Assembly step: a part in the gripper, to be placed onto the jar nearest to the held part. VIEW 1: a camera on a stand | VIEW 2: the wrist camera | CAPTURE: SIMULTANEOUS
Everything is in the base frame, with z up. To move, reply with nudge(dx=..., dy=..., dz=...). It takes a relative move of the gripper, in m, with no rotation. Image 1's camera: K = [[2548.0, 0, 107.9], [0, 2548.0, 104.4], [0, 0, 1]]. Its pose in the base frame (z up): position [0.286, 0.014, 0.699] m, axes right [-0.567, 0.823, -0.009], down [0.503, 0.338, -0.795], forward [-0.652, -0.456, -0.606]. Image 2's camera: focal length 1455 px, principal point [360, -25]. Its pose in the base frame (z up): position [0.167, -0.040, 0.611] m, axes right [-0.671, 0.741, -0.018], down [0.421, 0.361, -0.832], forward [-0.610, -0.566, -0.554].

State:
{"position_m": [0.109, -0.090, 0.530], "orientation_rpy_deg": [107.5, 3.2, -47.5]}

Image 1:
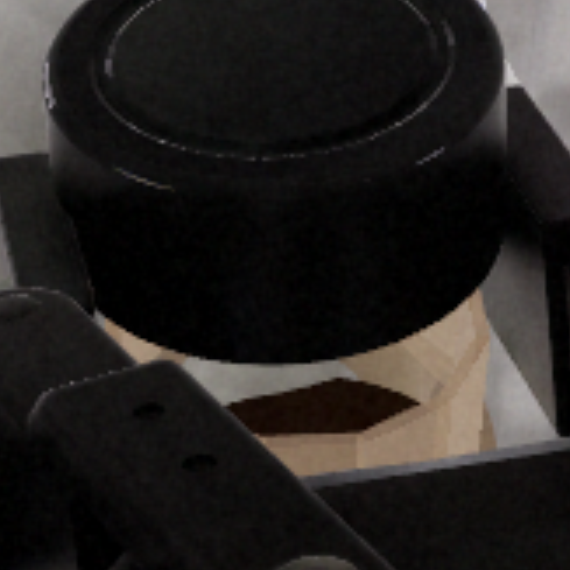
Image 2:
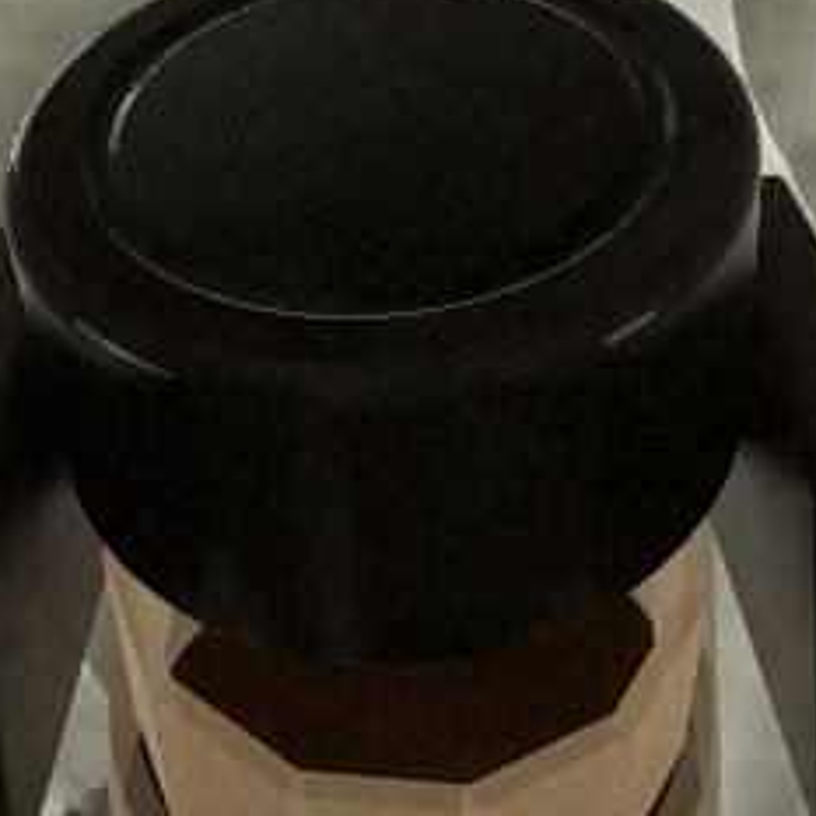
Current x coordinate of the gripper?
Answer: 0.109 m
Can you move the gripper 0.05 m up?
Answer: nudge(dx=0.000, dy=0.000, dz=0.050)
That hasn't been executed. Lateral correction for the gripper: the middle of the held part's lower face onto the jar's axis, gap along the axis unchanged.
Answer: nudge(dx=0.005, dy=0.005, dz=0.000)
